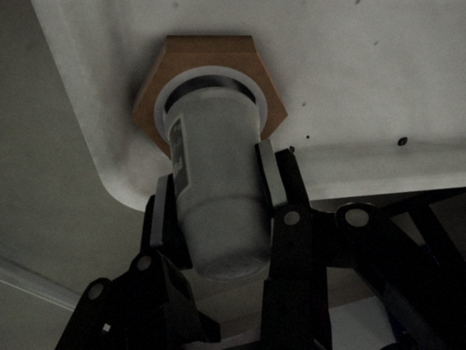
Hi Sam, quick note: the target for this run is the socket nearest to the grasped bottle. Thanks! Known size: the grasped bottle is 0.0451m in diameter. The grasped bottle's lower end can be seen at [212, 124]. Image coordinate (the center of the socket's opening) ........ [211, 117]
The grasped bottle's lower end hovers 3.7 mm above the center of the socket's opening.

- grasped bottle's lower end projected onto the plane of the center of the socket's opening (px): [212, 119]
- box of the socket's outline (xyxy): [163, 74, 258, 153]

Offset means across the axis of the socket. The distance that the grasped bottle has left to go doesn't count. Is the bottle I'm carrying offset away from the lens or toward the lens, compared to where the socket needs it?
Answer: It's offset away from the lens.

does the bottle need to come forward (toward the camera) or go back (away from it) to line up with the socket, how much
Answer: forward, 1.1 mm
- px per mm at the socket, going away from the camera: 1.7
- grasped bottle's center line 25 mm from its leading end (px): [218, 164]
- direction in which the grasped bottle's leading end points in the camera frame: [-0.14, -0.79, 0.59]
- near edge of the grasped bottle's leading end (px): [209, 86]
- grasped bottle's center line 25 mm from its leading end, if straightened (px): [216, 160]

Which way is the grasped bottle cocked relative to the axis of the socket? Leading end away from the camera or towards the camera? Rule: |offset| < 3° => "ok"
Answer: towards
